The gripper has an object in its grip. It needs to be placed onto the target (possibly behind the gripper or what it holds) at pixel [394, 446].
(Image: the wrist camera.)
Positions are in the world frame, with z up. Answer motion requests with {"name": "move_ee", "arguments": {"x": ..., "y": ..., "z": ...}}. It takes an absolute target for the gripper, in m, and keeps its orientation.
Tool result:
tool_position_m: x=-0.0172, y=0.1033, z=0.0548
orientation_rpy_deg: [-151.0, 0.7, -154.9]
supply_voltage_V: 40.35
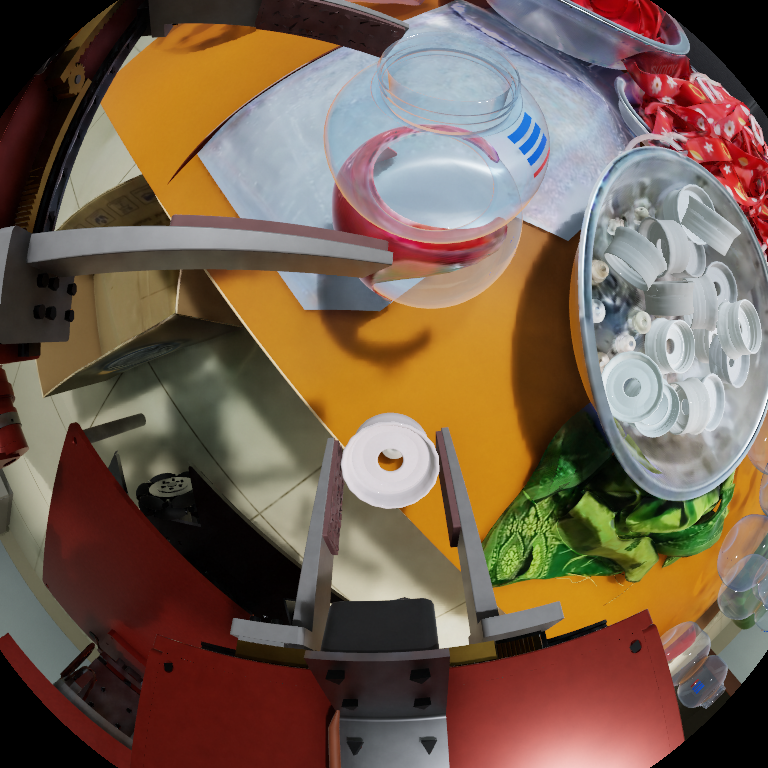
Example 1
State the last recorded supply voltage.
40.35 V
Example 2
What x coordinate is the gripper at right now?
-0.0172 m
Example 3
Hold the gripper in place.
{"name": "move_ee", "arguments": {"x": -0.0172, "y": 0.1033, "z": 0.0548}}
